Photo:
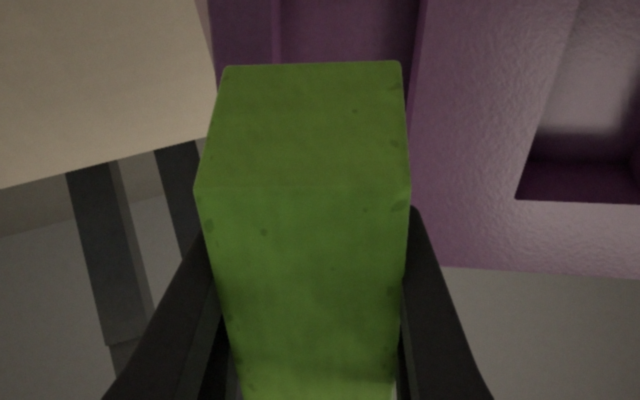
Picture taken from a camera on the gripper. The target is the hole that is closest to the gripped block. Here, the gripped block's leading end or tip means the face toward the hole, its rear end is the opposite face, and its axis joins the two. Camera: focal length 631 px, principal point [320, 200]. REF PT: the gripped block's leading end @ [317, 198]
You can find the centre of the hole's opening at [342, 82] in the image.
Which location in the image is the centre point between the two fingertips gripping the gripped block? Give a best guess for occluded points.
[315, 221]
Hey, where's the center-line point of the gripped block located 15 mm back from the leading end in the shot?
[313, 261]
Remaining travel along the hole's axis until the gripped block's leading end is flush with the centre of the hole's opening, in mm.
40.7 mm
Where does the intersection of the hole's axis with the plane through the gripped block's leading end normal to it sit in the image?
[332, 200]
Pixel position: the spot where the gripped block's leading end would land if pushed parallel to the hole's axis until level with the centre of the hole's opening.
[330, 81]
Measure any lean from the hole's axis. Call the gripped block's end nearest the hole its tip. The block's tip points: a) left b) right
a
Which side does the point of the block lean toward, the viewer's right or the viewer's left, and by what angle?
The viewer's left, 2°
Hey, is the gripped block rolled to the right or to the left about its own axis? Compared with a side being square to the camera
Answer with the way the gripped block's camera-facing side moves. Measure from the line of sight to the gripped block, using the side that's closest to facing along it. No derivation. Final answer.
Left
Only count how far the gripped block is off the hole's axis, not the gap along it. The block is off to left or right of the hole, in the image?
Left
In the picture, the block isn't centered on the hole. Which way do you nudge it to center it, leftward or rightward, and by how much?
Rightward, 2.9 mm
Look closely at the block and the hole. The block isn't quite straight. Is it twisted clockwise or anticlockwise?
anticlockwise
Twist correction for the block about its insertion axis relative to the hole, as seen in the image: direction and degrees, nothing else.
clockwise 3°
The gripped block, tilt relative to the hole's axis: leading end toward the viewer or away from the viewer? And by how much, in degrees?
3 degrees toward
